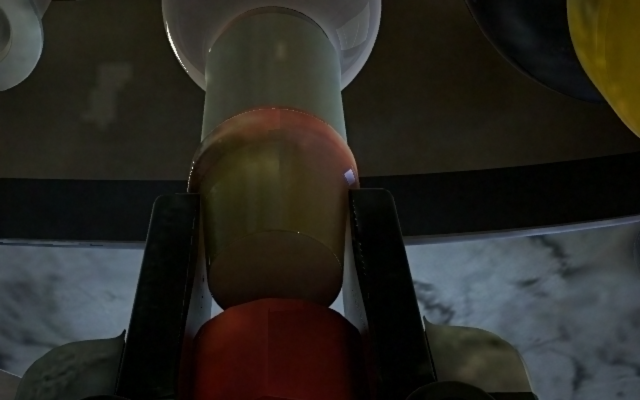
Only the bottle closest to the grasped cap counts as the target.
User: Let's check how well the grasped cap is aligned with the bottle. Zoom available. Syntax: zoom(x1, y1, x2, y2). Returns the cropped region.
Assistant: zoom(180, 120, 460, 400)
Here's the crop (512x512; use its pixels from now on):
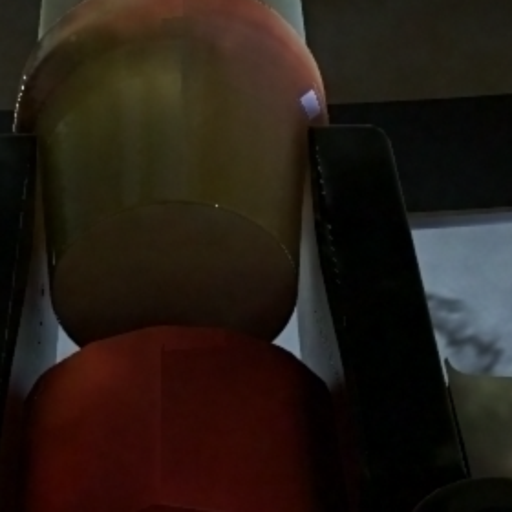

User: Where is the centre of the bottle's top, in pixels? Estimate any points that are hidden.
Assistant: (175, 295)

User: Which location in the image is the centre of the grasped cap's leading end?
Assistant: (179, 439)

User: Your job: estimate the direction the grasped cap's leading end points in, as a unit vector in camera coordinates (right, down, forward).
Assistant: [-0.06, -0.62, 0.78]

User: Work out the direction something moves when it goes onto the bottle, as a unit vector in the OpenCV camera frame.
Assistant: [-0.05, -0.62, 0.78]

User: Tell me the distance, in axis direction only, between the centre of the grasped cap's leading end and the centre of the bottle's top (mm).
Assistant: 7.2

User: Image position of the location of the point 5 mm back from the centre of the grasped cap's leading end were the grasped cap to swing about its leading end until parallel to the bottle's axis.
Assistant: (179, 496)

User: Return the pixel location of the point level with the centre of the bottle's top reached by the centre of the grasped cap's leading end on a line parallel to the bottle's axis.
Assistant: (178, 365)

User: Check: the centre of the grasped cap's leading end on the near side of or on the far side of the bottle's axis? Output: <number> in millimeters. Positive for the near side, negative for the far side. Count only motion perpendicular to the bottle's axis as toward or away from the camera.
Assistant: -7.5

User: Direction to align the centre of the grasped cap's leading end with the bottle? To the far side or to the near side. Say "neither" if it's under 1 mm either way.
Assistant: near side
